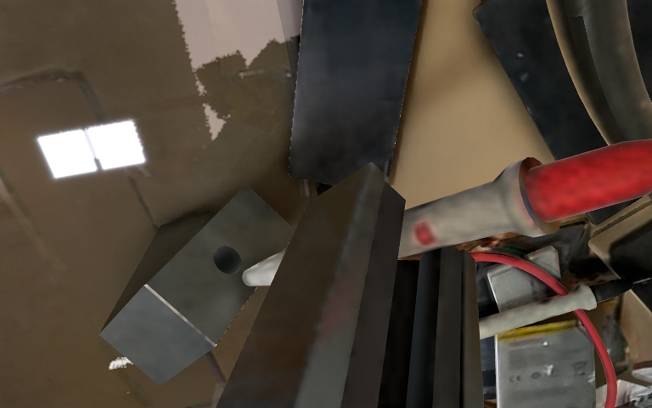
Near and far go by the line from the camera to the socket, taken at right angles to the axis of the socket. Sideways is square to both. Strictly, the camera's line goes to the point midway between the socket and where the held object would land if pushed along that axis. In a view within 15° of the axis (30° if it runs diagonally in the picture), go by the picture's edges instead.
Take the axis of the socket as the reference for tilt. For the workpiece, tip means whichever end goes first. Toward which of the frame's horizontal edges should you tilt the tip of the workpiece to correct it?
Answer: Toward the bottom edge
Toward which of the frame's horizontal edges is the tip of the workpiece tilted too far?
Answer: Toward the top edge
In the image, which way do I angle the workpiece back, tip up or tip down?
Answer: Tip down
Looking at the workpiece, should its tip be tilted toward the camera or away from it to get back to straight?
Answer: toward
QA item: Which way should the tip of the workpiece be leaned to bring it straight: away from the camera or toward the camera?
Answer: The tip should be leaned 13.6° toward the camera.
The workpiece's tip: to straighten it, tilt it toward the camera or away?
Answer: Toward, by 13.6°.
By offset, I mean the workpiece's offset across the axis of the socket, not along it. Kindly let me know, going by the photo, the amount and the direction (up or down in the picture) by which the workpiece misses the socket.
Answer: Down, 9.7 mm
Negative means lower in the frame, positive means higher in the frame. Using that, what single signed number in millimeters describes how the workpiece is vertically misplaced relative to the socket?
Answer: -9.7 mm
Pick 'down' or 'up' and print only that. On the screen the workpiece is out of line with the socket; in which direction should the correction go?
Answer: up
